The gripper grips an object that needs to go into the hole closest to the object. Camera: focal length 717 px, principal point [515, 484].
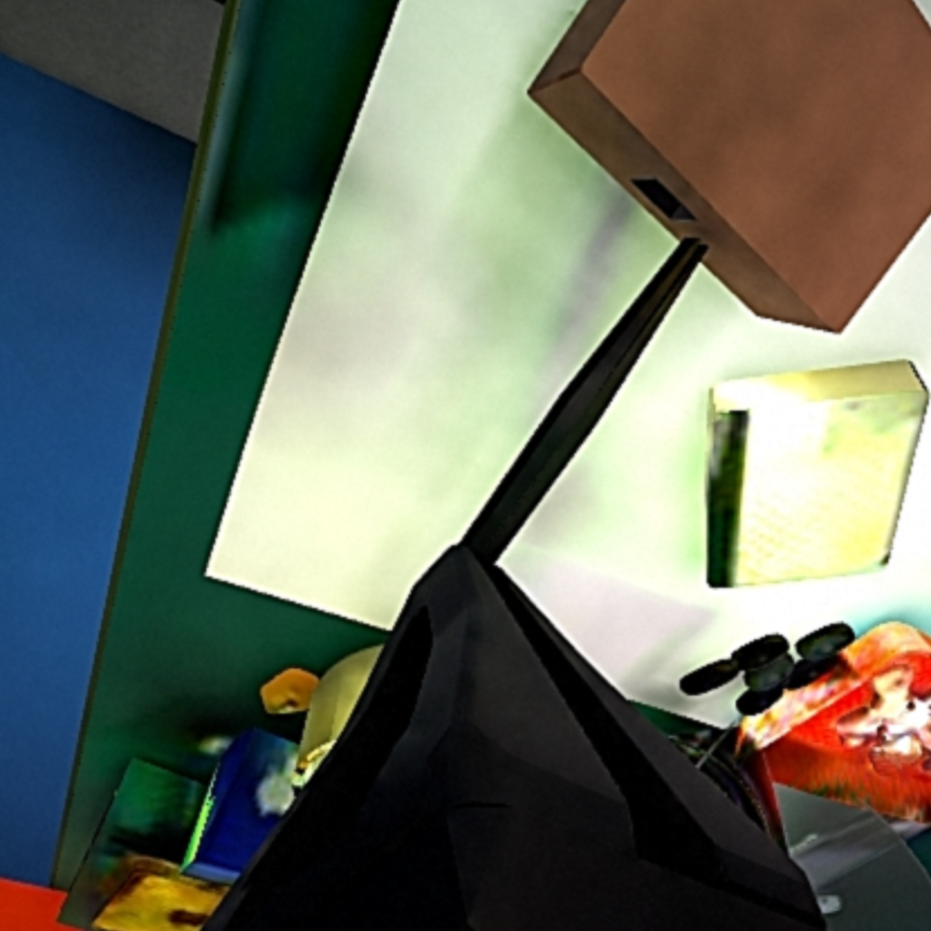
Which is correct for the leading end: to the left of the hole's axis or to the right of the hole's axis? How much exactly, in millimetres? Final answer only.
Right, 9.3 mm
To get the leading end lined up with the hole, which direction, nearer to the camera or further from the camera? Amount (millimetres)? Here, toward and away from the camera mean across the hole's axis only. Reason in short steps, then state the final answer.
Leading end at [697, 241], hole at [663, 199]
Gap along the axis ≈ 1.6 mm
Pushed straight in, it lands at [702, 234]
Its miss has a component of 4.8 px further from the camera
Scale that way ≈ 1.83 px/mm
Offset = 4.8 / 1.83 = 2.6 mm
So: Nearer, 2.6 mm
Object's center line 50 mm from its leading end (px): [538, 465]
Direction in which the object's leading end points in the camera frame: [0.57, -0.81, -0.12]
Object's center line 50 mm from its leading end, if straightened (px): [537, 464]
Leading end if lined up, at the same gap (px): [658, 207]
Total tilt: 1 degree
